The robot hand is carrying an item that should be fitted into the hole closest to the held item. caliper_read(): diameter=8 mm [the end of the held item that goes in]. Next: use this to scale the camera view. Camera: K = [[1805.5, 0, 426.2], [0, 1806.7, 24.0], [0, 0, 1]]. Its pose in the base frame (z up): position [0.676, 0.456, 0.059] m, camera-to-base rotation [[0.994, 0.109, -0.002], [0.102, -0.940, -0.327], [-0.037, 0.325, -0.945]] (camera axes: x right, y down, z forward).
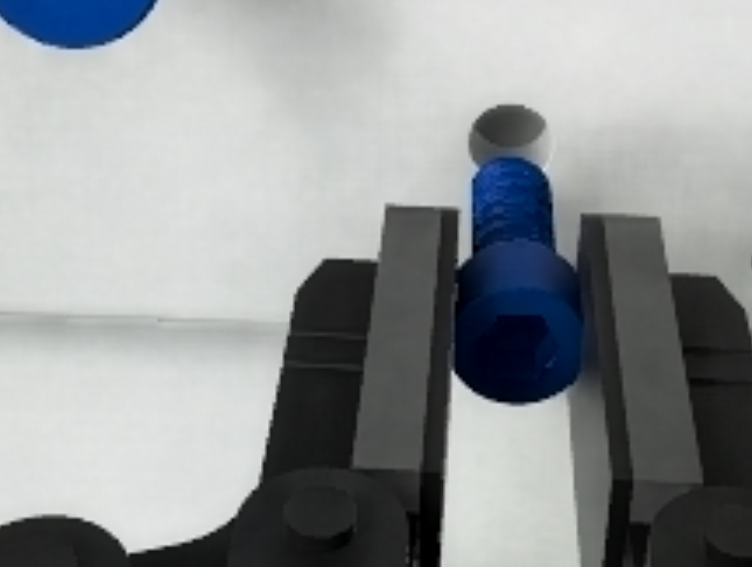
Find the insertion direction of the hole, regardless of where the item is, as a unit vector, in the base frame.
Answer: [0.00, 0.00, -1.00]
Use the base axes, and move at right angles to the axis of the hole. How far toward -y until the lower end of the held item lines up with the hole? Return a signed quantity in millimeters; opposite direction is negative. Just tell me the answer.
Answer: 0.0
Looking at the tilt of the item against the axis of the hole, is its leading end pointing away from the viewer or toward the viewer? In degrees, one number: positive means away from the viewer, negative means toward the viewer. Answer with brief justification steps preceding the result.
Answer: If it were straight, the item would be seen about 24° from end-on
It's seen about 30° from end-on
Its rear end leans 30 - 24 = 6° away from the viewer, so its leading end points toward the viewer
=> -6
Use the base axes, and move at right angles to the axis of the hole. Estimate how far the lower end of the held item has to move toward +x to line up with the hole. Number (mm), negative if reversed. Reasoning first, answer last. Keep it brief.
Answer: Move to the right ≈ 0.1 mm, along [0.99, 0.13, 0.00]
Move away from the viewer ≈ 0.0 mm, along [0.13, -0.99, 0.00]
x: 0.1 × 0.99 + 0.0 × 0.13 = 0.1 mm
=> 0.1
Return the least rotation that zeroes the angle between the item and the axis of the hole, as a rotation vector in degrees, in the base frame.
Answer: [-5, -1, 0]
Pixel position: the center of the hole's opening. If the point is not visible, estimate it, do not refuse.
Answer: (510, 143)
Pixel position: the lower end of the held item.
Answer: (510, 188)
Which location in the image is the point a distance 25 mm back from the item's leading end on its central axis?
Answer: (516, 327)
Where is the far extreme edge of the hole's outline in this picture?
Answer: (511, 181)
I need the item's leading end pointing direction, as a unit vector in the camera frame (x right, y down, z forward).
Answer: [0.02, -0.41, 0.91]
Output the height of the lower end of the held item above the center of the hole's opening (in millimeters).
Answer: 12.0 mm
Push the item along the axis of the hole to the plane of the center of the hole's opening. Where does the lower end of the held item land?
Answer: (510, 143)
